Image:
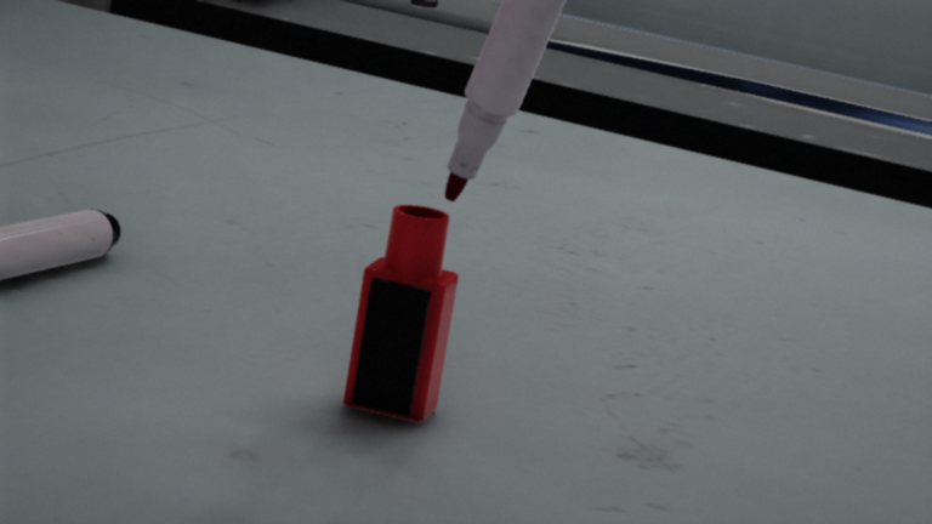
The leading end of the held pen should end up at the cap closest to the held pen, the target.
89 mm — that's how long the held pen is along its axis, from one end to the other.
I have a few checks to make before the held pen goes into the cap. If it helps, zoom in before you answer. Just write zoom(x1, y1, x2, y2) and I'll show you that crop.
zoom(280, 0, 570, 290)
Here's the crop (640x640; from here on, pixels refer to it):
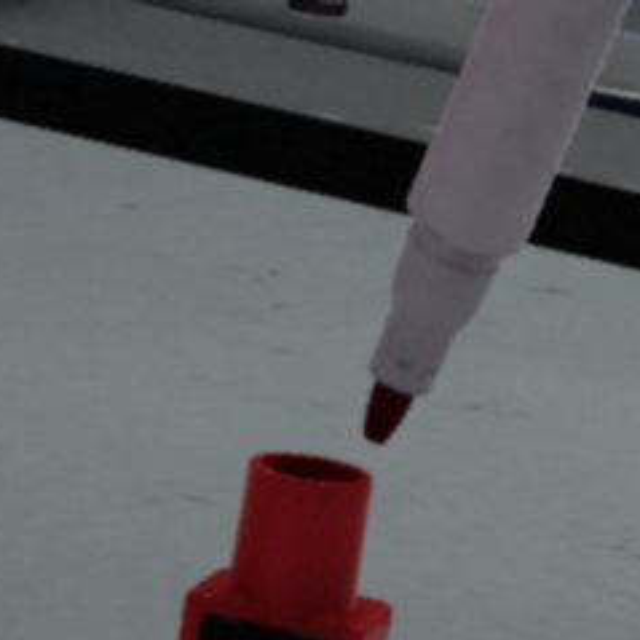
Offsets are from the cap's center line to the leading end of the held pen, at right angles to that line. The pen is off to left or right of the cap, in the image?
Right
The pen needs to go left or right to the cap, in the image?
Left
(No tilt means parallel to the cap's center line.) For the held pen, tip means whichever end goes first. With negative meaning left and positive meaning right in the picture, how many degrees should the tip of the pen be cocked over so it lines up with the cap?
13°
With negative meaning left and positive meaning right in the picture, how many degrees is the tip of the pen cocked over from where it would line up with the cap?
-13°
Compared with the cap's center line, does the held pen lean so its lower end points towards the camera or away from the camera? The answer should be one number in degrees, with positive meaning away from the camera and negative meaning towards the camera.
+11
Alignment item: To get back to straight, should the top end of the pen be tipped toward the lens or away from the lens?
The top end should be tipped 11° away from the lens.
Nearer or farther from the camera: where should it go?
nearer
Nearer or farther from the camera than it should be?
farther
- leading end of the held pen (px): x=373, y=440
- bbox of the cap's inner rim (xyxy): [261, 454, 361, 482]
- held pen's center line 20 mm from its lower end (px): x=473, y=203
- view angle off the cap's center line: 77°
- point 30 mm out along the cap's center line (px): x=376, y=66
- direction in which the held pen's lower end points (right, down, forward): [-0.36, 0.84, 0.41]
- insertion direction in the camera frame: [-0.16, 0.96, 0.24]
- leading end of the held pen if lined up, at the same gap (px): x=316, y=436
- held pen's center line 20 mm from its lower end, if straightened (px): x=416, y=173
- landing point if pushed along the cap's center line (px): x=368, y=472
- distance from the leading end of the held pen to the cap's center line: 4.5 mm
